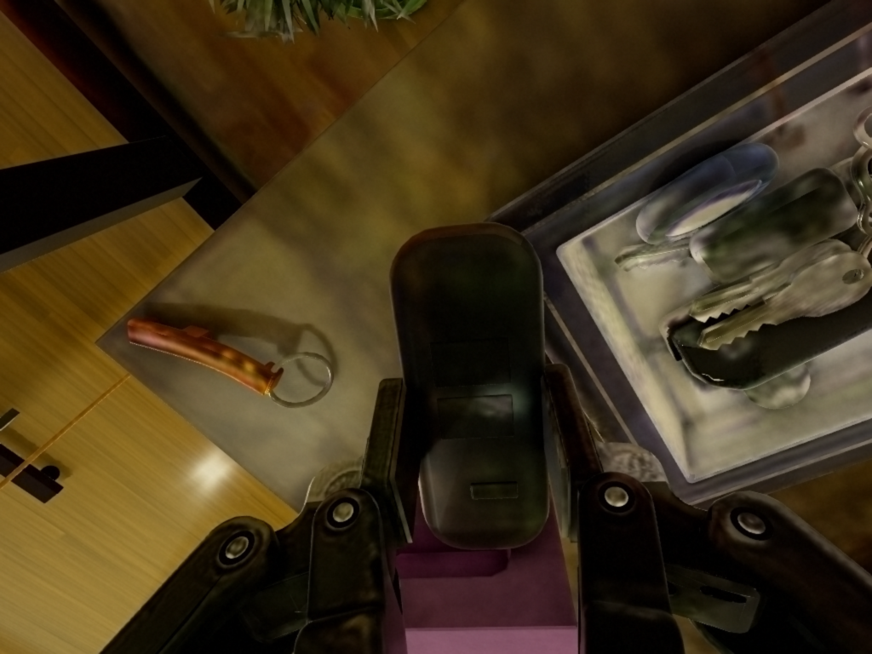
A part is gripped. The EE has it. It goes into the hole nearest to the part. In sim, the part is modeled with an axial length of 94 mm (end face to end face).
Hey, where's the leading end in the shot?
(488, 540)

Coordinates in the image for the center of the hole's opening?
(441, 549)

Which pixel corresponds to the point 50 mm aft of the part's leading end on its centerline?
(474, 393)

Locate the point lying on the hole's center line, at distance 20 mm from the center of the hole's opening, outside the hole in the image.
(432, 502)

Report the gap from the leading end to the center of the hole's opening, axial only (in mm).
2.4 mm

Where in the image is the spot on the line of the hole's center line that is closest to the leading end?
(440, 544)

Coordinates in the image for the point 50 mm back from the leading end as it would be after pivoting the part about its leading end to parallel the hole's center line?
(473, 405)

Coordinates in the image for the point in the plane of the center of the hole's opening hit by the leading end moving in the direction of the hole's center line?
(489, 545)

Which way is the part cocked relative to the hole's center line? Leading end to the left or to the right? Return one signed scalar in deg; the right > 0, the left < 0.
-1

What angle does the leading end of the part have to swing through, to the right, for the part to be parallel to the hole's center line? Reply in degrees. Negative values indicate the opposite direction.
+1

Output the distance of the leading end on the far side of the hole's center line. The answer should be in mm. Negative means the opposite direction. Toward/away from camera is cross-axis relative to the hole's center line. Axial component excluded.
-1.3

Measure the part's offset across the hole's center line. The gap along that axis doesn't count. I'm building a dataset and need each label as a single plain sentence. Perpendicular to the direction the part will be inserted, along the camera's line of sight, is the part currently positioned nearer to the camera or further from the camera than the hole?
It is positioned nearer to the camera.

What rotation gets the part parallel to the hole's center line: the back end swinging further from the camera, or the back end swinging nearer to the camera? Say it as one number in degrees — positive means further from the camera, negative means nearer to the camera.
-6

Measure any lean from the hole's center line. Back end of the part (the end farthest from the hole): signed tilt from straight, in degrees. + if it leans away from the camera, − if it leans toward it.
6°
